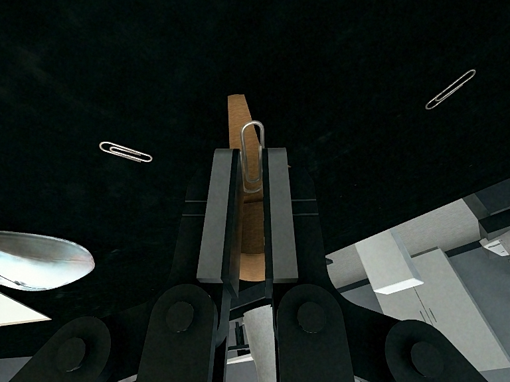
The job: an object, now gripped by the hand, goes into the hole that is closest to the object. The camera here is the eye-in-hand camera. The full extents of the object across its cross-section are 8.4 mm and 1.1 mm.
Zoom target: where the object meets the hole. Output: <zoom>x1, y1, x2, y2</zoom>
<zoom>200, 130, 310, 240</zoom>
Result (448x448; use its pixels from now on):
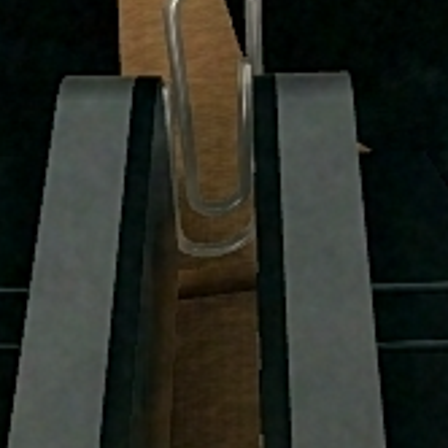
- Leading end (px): [219, 253]
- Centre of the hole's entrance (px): [219, 280]
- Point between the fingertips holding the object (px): [211, 228]
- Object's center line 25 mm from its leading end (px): [205, 16]
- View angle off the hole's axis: 33°
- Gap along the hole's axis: 8.5 mm
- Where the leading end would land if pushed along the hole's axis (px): [221, 305]
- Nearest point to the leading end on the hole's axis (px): [218, 227]

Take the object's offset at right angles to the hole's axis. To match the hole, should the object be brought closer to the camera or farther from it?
Farther

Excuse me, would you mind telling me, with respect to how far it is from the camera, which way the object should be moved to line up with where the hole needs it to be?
Farther from the camera

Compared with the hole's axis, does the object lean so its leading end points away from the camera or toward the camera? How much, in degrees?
Toward, 5°

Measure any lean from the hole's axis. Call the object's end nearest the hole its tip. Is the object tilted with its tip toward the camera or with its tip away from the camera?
It's tilted 5° with its tip toward the camera.

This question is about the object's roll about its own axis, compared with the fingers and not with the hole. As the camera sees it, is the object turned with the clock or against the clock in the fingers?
against

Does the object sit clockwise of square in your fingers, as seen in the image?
No

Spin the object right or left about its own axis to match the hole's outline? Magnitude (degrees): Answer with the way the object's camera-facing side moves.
Left, 7°

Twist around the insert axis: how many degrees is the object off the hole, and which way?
7°, counterclockwise
